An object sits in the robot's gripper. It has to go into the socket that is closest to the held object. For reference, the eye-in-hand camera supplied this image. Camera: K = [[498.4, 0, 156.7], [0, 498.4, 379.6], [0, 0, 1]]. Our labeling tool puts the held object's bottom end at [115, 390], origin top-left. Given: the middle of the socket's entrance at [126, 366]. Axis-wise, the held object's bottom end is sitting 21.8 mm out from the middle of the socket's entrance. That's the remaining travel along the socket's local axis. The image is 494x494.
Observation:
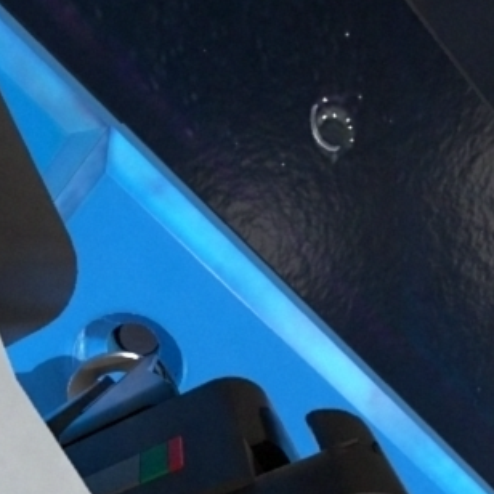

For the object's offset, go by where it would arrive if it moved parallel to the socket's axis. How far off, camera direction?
2 mm too close to the camera.

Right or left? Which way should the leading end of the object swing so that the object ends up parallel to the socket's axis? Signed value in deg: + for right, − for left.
17

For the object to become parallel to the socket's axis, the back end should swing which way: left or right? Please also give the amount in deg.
left, 17 degrees
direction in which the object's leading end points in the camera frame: [-0.17, -0.55, 0.81]
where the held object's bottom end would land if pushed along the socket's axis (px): [126, 360]
